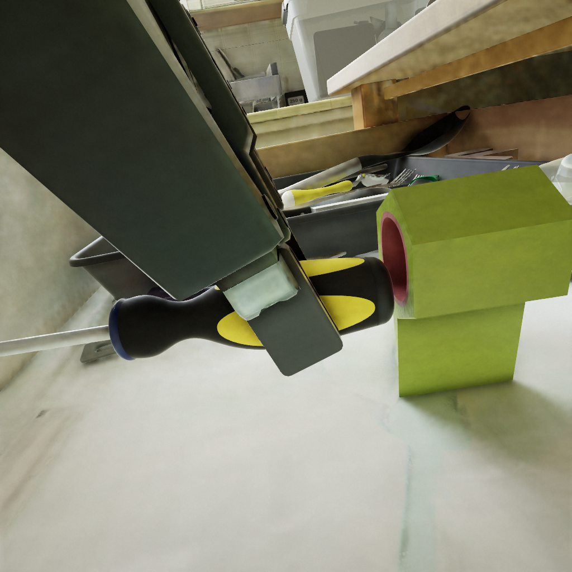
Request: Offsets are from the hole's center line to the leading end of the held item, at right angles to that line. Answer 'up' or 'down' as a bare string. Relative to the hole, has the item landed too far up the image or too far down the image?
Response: down
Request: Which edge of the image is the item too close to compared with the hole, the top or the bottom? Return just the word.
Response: bottom
